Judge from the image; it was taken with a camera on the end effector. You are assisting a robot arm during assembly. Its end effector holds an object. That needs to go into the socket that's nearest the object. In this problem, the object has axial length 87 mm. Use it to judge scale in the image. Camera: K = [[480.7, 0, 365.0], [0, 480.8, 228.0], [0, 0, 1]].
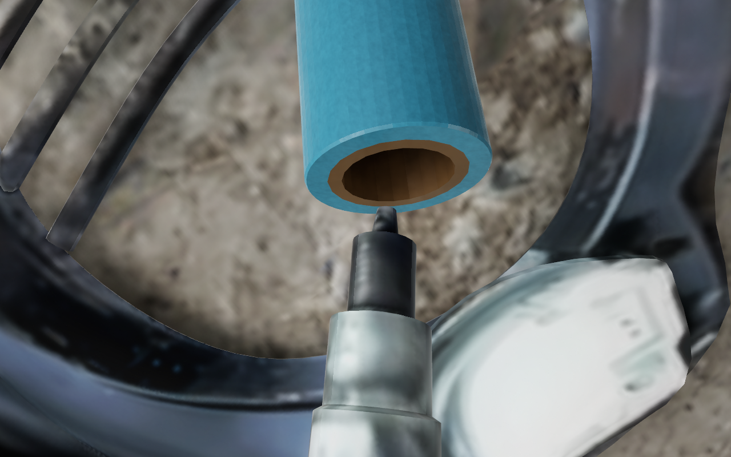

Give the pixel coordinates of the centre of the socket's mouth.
(398, 177)
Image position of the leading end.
(386, 210)
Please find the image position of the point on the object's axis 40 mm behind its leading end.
(377, 423)
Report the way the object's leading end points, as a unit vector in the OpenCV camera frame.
[0.06, -0.90, 0.43]
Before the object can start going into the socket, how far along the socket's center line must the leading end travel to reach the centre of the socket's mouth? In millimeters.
6 mm
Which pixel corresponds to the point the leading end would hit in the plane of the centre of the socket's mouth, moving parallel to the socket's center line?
(383, 185)
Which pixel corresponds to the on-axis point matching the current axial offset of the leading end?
(401, 202)
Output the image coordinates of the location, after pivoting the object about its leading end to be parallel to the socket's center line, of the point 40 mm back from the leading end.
(412, 422)
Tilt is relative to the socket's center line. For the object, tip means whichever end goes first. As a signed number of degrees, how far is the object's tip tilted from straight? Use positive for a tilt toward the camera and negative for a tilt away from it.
-5°
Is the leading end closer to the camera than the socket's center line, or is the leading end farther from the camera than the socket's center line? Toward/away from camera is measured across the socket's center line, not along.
Farther
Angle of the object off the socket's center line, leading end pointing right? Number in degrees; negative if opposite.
8
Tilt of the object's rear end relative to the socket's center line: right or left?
Left
